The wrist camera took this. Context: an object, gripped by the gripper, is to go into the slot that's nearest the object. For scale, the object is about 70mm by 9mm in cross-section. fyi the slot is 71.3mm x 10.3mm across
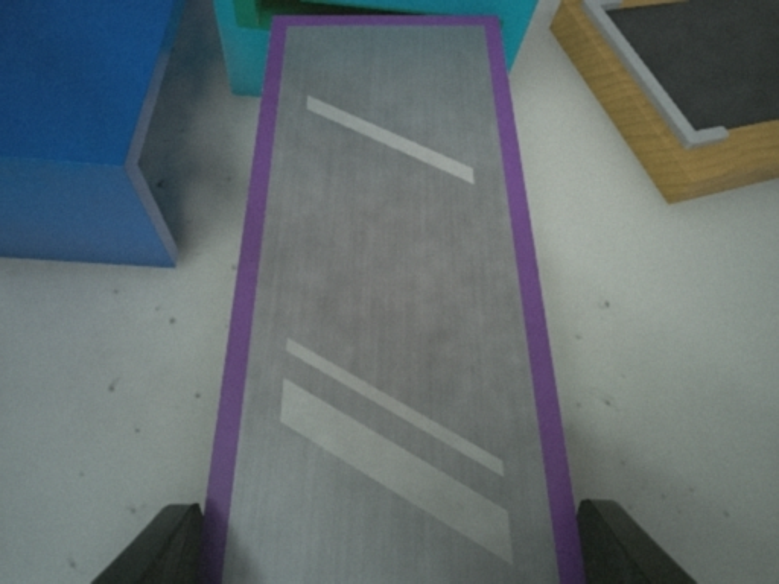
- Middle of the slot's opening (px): (370, 23)
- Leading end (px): (385, 27)
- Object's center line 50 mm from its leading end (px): (386, 150)
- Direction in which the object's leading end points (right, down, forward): [-0.01, -0.90, 0.43]
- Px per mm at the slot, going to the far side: 2.9
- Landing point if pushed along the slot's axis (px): (385, 23)
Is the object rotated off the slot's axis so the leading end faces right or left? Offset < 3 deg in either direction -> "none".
none
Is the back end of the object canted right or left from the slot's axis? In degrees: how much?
0 deg
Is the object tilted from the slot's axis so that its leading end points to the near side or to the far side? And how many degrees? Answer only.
Near side, 1 deg
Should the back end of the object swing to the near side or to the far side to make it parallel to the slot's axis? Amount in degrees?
Near side, 1 deg
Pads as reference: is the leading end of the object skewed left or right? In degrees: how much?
0 deg
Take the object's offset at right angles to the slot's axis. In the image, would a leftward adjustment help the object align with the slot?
Yes
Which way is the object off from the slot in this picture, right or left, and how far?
Right, 5.0 mm
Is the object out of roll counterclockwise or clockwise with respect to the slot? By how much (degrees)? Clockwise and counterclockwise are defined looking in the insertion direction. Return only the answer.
Counterclockwise, 7 deg
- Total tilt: 1 deg
